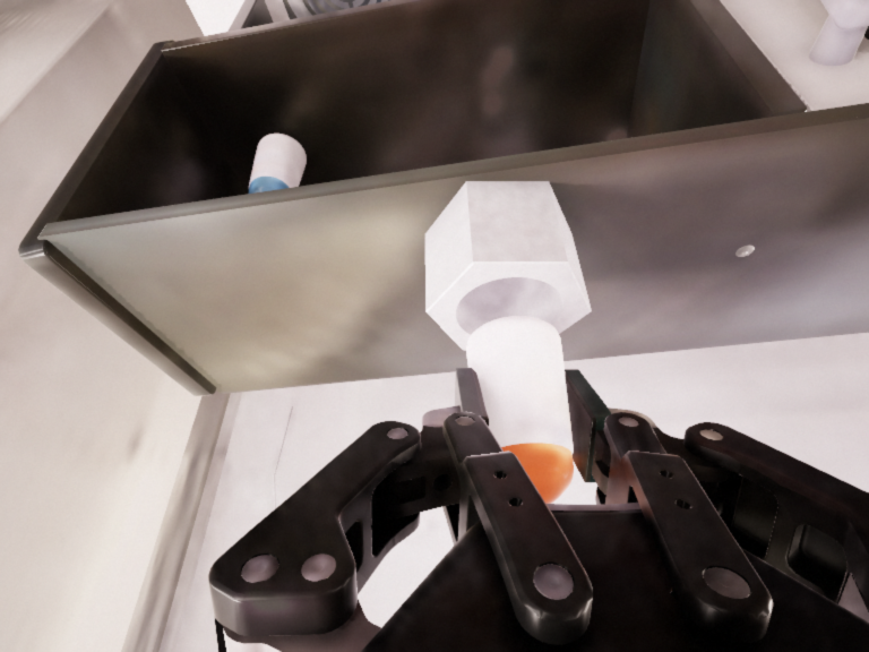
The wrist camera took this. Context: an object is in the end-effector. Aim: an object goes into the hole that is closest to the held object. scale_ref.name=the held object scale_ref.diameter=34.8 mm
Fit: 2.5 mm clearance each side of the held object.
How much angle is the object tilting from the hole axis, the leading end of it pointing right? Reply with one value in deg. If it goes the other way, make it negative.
0
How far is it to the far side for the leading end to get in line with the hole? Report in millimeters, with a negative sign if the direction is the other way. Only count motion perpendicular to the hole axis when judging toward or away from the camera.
-7.0
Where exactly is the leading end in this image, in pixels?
(512, 339)
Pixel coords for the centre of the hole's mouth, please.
(508, 312)
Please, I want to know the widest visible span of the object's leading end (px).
90 px
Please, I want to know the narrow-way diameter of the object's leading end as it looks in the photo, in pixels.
47 px
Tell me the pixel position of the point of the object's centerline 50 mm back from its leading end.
(528, 472)
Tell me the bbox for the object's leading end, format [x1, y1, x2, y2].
[467, 313, 557, 360]
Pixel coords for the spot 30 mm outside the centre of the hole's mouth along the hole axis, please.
(518, 383)
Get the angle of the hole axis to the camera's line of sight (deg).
54°
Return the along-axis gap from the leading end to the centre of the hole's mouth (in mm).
7.4 mm
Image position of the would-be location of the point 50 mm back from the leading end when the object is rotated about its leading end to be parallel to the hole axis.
(529, 471)
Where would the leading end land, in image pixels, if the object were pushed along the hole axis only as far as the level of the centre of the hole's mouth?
(509, 323)
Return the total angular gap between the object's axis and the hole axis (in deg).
1°
